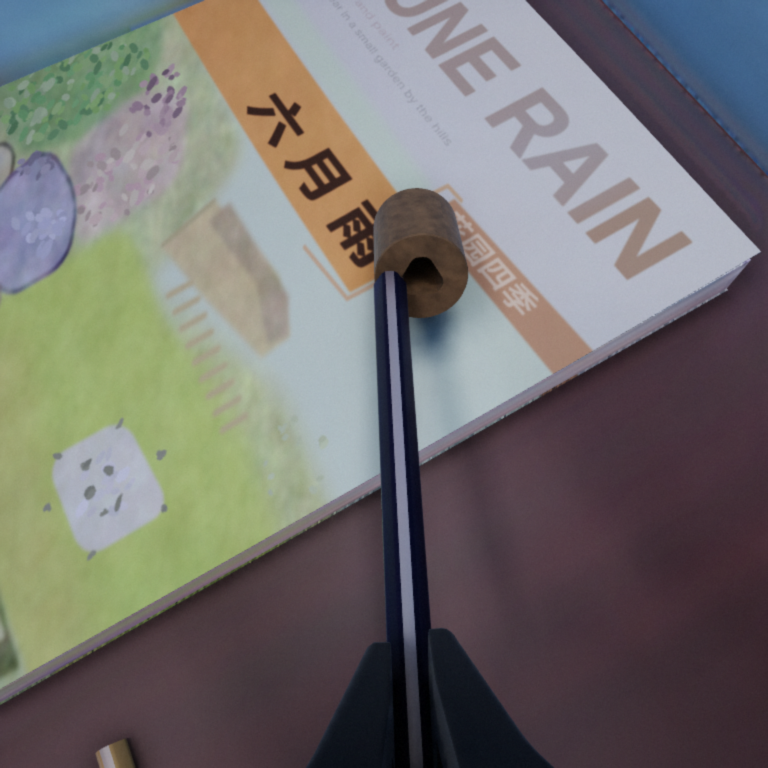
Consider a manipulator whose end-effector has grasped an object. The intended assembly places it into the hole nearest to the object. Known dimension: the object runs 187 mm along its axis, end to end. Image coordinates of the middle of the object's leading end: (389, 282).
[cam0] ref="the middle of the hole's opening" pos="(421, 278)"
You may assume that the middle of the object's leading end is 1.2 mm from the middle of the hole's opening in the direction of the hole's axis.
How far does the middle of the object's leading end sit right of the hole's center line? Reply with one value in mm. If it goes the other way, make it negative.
-6.9
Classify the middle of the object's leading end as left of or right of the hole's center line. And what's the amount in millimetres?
left, 6.9 mm
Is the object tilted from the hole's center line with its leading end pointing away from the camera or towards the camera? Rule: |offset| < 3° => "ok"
towards
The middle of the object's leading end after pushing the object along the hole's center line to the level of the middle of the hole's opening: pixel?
(389, 280)
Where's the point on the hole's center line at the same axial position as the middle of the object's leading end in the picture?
(421, 280)
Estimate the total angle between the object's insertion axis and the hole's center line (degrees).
19°
